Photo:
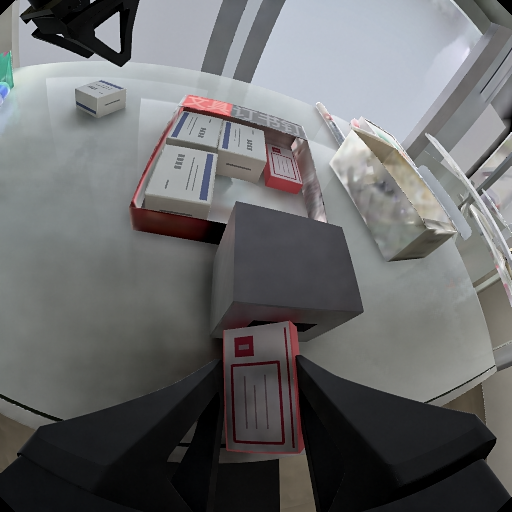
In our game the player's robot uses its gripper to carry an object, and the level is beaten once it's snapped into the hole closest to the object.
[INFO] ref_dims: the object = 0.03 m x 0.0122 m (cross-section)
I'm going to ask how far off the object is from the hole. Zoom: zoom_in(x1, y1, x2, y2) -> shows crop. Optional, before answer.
zoom_in(90, 272, 330, 512)
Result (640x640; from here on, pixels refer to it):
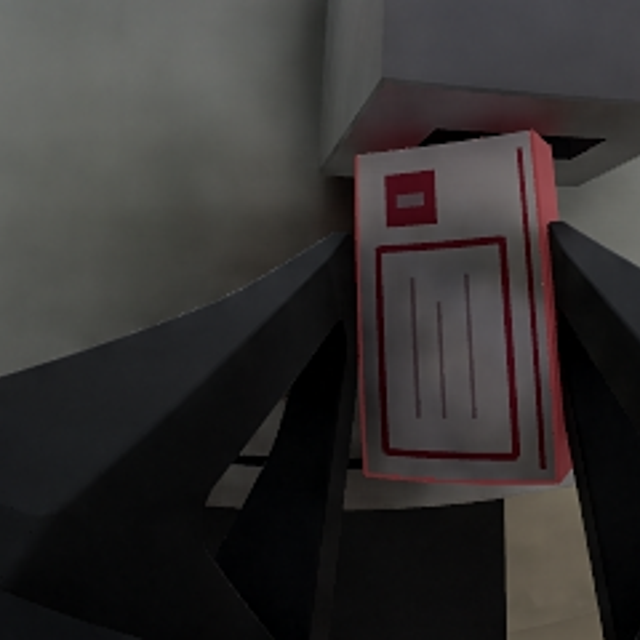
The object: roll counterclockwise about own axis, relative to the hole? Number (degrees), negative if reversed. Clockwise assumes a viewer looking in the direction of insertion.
41
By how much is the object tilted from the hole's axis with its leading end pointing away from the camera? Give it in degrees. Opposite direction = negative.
-2
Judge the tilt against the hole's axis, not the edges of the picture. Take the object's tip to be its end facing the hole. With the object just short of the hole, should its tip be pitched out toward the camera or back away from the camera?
Back away from the camera
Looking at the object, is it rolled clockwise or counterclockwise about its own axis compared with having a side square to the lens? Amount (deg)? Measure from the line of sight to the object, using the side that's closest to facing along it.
20° counterclockwise
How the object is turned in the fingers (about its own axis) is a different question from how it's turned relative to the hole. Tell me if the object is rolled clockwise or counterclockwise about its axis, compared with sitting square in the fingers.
Counterclockwise
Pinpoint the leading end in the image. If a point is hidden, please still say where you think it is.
(453, 151)
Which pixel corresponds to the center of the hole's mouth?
(510, 146)
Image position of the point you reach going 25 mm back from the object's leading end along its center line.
(461, 304)
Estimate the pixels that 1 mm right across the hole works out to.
5.9
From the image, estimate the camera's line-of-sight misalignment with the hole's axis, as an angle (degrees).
74
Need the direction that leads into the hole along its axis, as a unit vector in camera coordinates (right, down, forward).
[-0.03, -0.84, 0.55]
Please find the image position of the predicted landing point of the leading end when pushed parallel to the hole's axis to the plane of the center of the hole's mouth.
(453, 142)
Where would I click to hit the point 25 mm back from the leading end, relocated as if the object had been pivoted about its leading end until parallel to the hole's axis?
(458, 304)
